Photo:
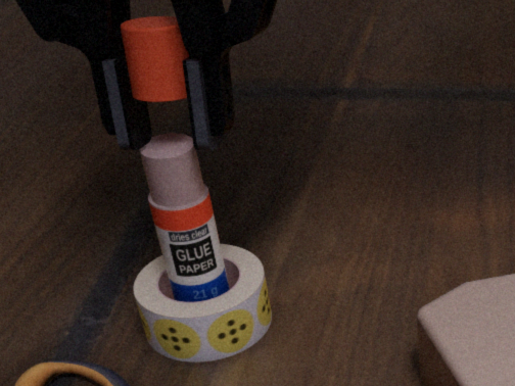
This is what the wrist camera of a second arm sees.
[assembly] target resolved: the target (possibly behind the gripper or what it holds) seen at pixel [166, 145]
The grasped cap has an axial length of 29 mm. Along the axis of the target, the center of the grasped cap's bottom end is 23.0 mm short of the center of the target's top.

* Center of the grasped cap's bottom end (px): (165, 93)
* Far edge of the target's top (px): (164, 133)
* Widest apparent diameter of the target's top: 56 px
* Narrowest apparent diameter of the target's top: 24 px
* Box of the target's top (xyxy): [139, 132, 194, 158]
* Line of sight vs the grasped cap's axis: 76 degrees
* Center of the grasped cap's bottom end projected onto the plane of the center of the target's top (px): (177, 143)
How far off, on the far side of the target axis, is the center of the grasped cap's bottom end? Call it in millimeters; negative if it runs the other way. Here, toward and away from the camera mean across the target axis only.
0.2
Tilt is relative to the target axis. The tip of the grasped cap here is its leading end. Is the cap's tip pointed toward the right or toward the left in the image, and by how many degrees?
Toward the left, 3°
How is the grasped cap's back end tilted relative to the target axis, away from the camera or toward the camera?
Away
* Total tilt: 10 degrees
